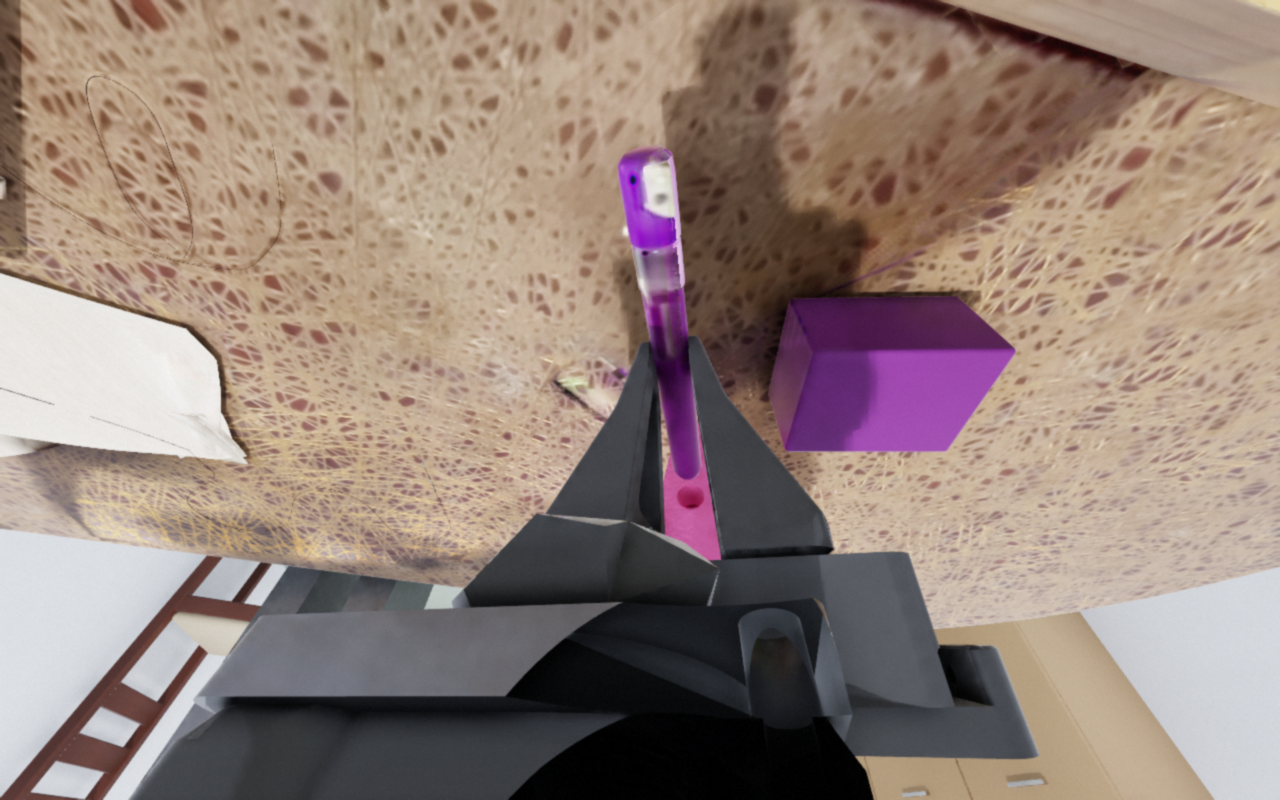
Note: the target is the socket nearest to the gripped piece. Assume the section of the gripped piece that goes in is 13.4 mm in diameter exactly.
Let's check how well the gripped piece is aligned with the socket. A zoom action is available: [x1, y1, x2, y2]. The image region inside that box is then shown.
[570, 320, 790, 540]
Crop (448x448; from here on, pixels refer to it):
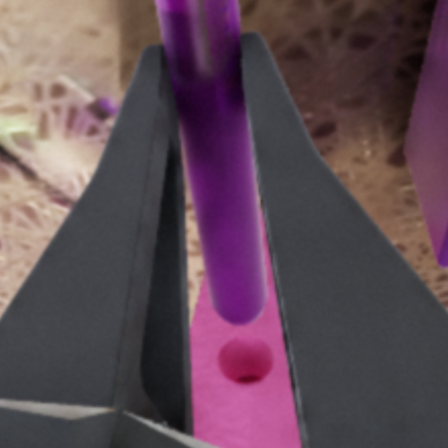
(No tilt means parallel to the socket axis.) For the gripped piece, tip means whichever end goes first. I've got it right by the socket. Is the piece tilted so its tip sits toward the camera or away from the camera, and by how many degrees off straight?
Tip away from the camera, 3°
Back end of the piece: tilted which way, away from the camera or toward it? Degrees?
Toward the camera, 3°
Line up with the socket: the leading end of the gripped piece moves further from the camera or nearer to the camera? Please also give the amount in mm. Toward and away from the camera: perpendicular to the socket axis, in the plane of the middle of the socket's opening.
7 mm further
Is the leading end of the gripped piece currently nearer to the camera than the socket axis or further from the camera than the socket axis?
nearer
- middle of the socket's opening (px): (245, 359)
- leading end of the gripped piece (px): (239, 305)
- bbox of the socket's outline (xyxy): [217, 335, 273, 383]
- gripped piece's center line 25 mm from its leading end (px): (230, 236)
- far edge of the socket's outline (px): (242, 336)
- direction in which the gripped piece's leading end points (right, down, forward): [0.16, 0.70, 0.70]
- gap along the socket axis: 31 mm
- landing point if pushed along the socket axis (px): (250, 380)
